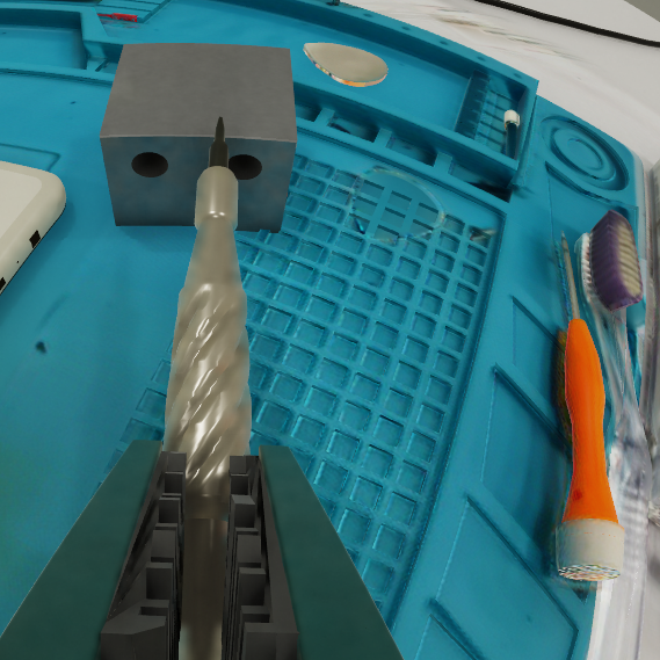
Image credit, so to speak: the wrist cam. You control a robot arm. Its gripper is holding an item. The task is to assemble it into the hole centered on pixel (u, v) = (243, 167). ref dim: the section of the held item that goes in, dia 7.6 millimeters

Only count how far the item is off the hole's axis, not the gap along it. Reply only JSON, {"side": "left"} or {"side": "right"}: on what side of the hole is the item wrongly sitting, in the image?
{"side": "left"}
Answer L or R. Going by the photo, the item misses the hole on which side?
L
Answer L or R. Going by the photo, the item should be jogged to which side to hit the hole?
R
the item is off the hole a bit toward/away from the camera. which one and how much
toward, 17.4 mm
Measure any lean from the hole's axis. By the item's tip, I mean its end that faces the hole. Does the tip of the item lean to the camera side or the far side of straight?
It leans to the camera side, by 3°.
